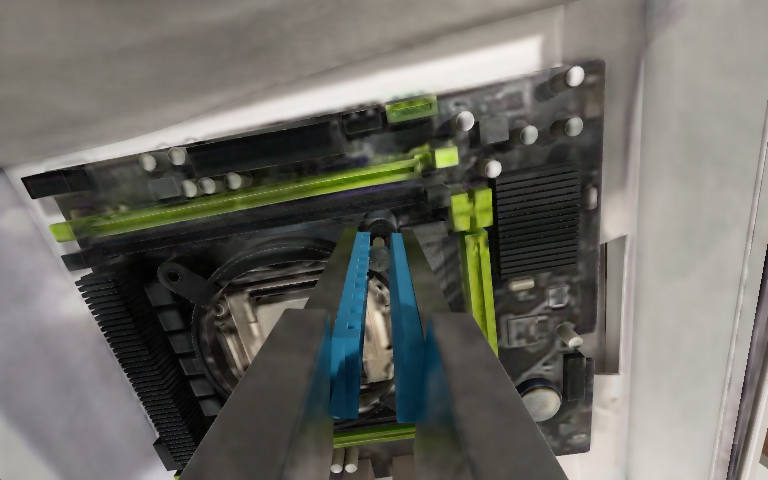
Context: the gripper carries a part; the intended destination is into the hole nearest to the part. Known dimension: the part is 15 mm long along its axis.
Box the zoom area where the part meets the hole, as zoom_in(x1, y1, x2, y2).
zoom_in(330, 170, 430, 270)
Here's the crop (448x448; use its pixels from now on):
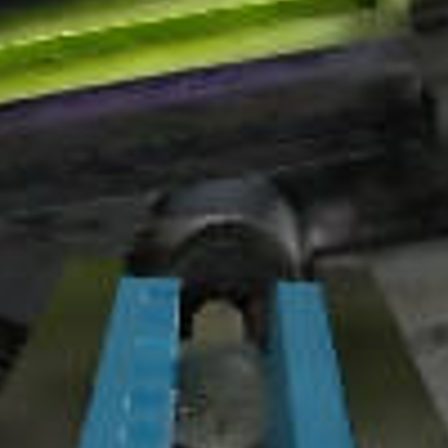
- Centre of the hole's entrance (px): (231, 312)
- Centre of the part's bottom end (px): (218, 322)
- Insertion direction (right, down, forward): [0.00, -0.30, 0.95]
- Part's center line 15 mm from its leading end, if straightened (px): (213, 390)
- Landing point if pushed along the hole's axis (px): (218, 318)
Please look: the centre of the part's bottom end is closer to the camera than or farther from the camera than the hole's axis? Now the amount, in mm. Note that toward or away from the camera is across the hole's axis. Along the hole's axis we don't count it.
Farther, 0.6 mm
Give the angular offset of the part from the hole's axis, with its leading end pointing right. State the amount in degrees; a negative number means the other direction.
-0.8
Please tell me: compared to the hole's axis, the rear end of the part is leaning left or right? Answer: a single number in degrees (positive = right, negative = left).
0.8
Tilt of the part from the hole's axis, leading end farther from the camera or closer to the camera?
Closer
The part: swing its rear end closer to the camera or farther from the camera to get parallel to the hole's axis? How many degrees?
Closer, 4.1°
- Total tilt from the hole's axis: 4.2°
